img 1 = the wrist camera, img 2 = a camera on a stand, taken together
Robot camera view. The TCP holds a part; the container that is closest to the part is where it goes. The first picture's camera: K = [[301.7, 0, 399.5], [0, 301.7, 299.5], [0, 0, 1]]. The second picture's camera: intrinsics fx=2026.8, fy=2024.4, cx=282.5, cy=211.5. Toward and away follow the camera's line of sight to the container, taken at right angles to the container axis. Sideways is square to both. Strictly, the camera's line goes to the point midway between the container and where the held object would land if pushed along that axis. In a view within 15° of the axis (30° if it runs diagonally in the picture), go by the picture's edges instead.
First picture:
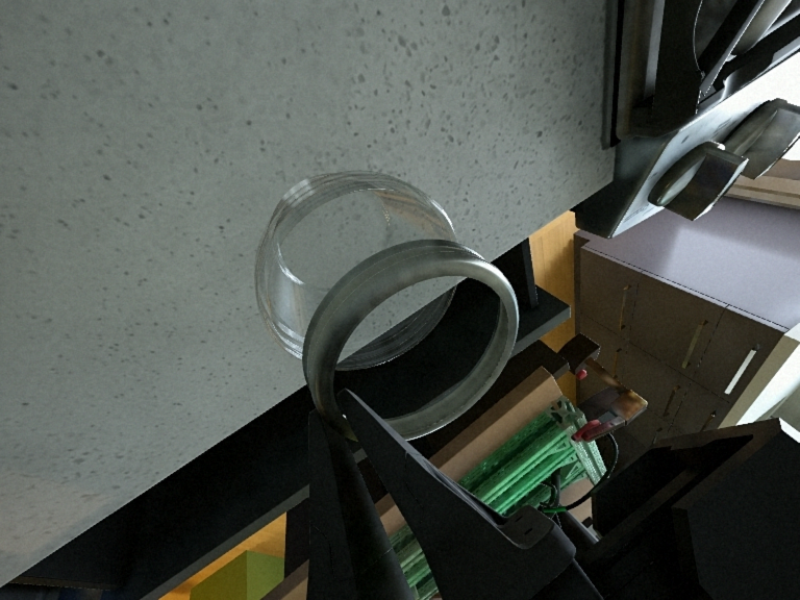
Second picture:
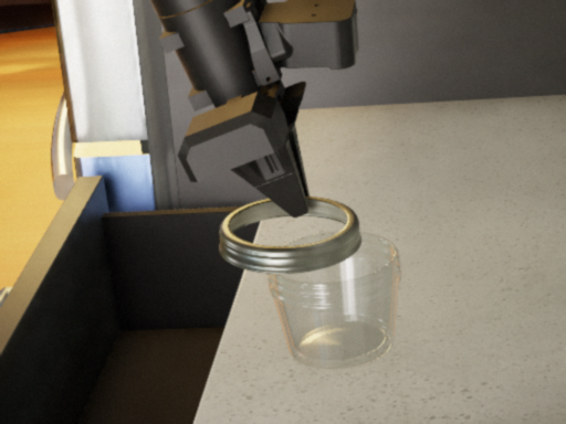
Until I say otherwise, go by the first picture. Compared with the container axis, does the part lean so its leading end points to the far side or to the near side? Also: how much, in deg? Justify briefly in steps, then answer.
Leading end at [412, 342]
10 mm back along its center line: [423, 356]
If it were straight, that would be at [423, 357]
The difference has a component of 0.6 px to the near side
At about 1.63 px/mm, that's 0.6 / 1.63 = 0.4 mm
Its back end leans asin(0.4 / 10) = 2° that way, so its leading end points to the far side
=> 2° to the far side

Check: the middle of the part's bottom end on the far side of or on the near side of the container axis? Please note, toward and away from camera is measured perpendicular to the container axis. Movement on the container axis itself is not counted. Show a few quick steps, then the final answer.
The first picture: leading end at [412, 342], container at [373, 291]
The second picture: leading end at [290, 244], container at [332, 256]
Let g be the gap along the axis, d the offset away from the first picture's camera, and s the offset to the right in the first picture
s ≈ 1.1 mm
In the first picture it looks 27.0 mm out along the axis: 0.58 g + 0.82 d - 0.01 s = 27.0
In the second picture it looks 10.3 mm out along the axis: 0.92 g + 0.03 d - 0.4 s = 10.3
Solving: g = 10.9 mm, d = 25.3 mm
=> far side
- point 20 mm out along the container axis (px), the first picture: [392, 318]
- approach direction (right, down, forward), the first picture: [-0.40, -0.49, 0.77]
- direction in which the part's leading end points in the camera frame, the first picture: [-0.40, -0.46, 0.79]
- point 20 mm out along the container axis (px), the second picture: [329, 227]
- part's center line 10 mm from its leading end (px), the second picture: [289, 229]
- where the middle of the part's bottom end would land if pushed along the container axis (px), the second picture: [292, 259]
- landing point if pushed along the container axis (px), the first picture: [402, 327]

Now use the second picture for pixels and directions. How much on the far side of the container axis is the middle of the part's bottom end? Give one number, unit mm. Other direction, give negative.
1.4

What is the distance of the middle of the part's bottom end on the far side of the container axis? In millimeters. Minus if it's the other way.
1.4

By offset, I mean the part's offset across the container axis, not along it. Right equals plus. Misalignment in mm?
-25.4 mm

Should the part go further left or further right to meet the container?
right
